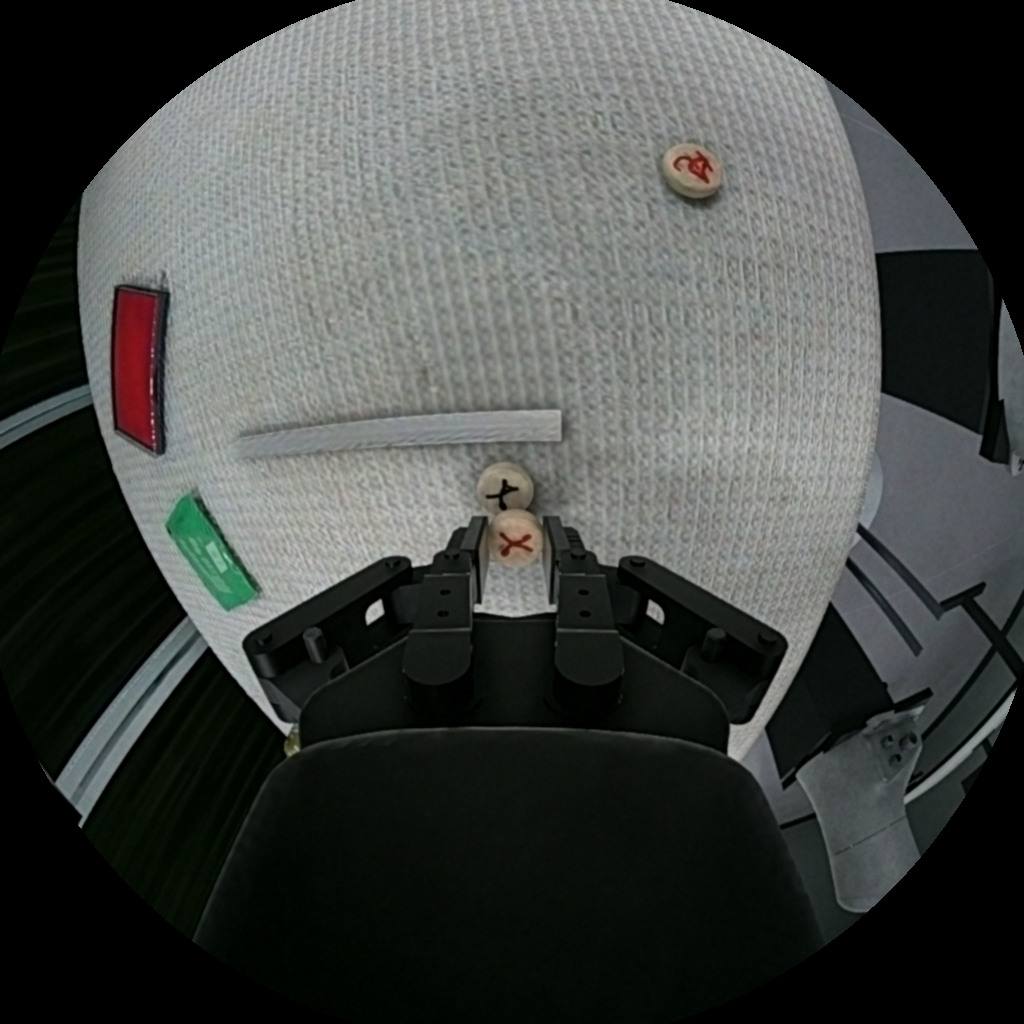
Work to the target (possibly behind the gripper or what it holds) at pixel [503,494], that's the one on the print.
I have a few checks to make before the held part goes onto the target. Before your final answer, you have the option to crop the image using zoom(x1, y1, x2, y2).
zoom(380, 400, 590, 610)
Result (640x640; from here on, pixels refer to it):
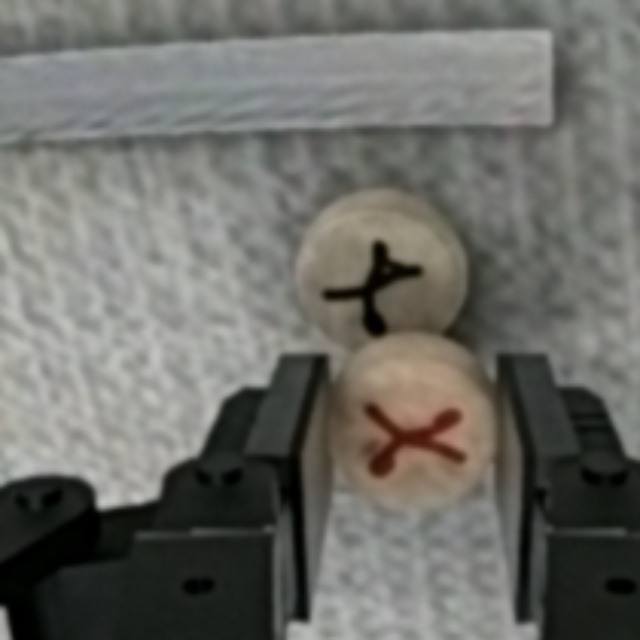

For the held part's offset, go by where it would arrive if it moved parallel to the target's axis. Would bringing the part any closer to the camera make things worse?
No

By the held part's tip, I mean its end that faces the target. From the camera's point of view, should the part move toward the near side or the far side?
Toward the near side.

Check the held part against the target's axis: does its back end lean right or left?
Right

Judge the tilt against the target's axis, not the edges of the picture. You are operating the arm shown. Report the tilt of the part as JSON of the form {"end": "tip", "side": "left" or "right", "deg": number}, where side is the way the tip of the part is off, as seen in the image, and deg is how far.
{"end": "tip", "side": "left", "deg": 5}

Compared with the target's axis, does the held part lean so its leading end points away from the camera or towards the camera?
Away

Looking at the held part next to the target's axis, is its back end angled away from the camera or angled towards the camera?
Towards
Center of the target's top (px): (375, 289)
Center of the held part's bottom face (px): (413, 403)
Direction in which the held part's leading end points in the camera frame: [0.01, -0.39, 0.92]
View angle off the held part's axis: 26 degrees
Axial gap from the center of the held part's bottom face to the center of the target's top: 0.5 cm
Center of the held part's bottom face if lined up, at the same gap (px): (370, 303)
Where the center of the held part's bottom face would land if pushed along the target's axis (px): (417, 387)
